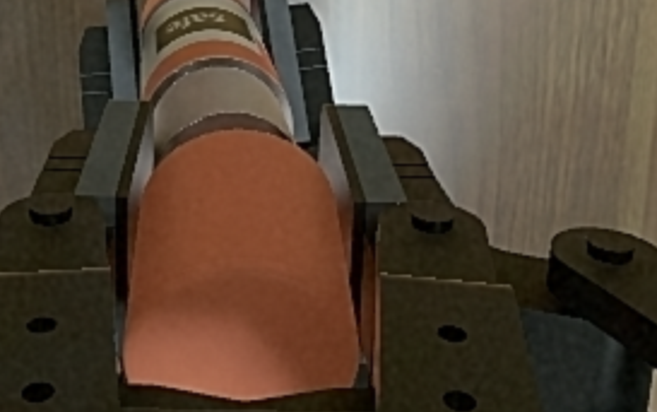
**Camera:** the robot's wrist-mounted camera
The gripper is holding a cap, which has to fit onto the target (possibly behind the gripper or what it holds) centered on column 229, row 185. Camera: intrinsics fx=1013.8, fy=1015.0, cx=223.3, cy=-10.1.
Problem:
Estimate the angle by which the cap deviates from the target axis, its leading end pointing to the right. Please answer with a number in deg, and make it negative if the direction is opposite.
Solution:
6
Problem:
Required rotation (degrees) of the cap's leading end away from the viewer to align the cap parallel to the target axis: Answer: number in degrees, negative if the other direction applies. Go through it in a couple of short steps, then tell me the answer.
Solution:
If it were straight, the cap would be seen about 26° from end-on
It's seen about 34° from end-on
Its tail end leans 34 - 26 = 8° away from the viewer, so its leading end points toward the viewer
So: 8
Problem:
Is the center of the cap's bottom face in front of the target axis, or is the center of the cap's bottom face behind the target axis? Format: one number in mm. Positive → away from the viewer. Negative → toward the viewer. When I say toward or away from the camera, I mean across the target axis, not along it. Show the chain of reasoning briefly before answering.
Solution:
Leading end at [238, 215], target at [229, 185]
Gap along the axis ≈ 17.2 mm
Pushed straight on, it lands at [227, 166]
Its miss has a component of 18.8 px toward the viewer
Scale that way ≈ 6.03 px/mm
Offset = 18.8 / 6.03 = 3.1 mm
So: -3.1
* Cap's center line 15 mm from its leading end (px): [239, 285]
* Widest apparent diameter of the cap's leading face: 196 px
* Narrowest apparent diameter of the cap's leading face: 166 px
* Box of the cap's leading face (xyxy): [139, 129, 335, 295]
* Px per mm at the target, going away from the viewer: 6.0
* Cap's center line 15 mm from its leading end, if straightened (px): [249, 268]
